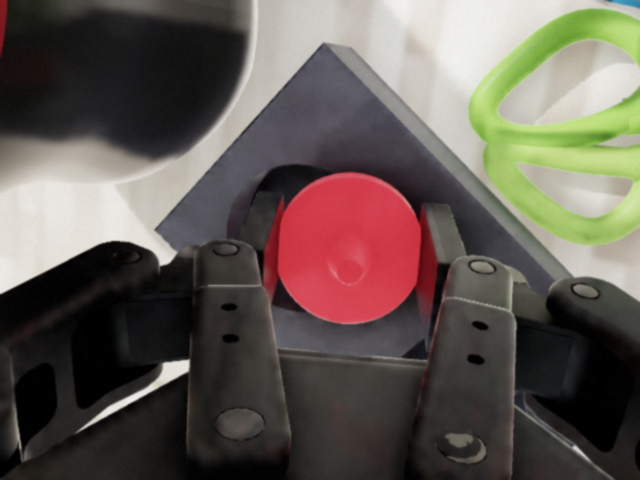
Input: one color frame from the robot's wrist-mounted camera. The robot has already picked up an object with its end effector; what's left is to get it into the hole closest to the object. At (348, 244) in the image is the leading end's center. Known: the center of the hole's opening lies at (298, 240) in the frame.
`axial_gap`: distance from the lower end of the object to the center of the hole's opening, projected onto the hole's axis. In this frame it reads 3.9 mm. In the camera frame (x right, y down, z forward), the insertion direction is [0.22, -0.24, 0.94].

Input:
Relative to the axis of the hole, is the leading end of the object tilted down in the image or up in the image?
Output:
Down
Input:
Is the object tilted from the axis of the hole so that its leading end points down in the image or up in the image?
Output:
Down
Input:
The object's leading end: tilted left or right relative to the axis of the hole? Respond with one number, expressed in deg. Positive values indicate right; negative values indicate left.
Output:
-10
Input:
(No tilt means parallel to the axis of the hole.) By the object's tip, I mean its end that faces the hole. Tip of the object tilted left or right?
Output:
Left
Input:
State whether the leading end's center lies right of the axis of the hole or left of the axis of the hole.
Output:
Right
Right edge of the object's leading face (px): (421, 246)
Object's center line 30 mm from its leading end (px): (349, 269)
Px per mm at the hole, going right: 3.4
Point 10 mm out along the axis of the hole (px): (289, 249)
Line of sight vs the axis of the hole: 20 deg
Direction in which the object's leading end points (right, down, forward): [0.04, -0.18, 0.98]
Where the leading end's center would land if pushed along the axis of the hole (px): (351, 241)
